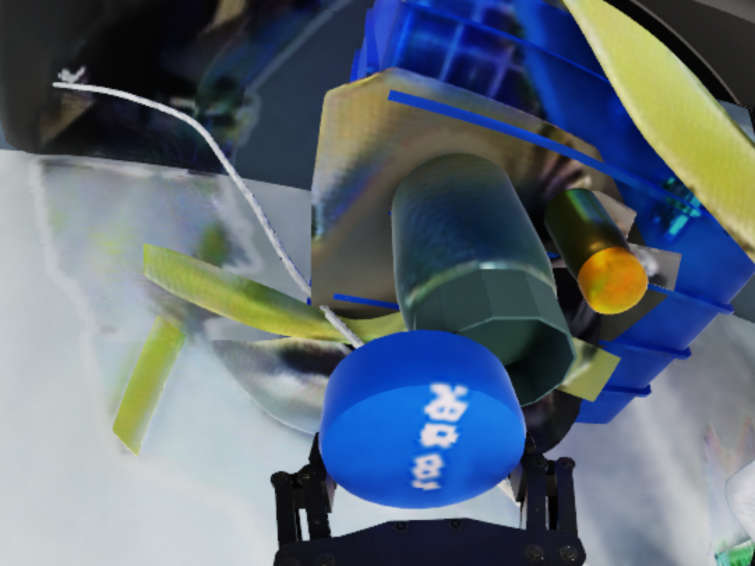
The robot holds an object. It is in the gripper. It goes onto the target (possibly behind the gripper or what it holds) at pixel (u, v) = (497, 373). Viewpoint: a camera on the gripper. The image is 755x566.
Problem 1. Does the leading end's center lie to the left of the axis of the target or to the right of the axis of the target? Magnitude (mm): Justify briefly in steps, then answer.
Leading end at (418,405), target at (497,373)
Gap along the axis ≈ 9.1 mm
Pushed straight on, it lands at (417,386)
Its miss has a component of 82.2 px to the left
Scale that way ≈ 2.48 px/mm
Offset = 82.2 / 2.48 = 33.1 mm
So: Left, 33.1 mm
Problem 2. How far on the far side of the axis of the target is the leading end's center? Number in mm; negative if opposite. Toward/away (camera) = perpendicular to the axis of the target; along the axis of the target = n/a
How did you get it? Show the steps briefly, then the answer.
Leading end at (418,405), target at (497,373)
Gap along the axis ≈ 9.1 mm
Pushed straight on, it lands at (417,386)
Its miss has a component of 0.2 px further from the camera
Scale that way ≈ 1.4 px/mm
Offset = 0.2 / 1.4 = 0.1 mm
So: 0.1
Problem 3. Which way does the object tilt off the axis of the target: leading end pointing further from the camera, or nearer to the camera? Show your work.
If it were straight, the object would be seen about 58° from end-on
It's seen about 45° from end-on
Its tail end leans 58 - 45 = 13° nearer to the camera, so its leading end points further from the camera
So: Further
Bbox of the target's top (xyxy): [416, 316, 576, 415]
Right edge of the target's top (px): (576,358)
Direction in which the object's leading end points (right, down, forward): [-0.03, -0.56, 0.83]
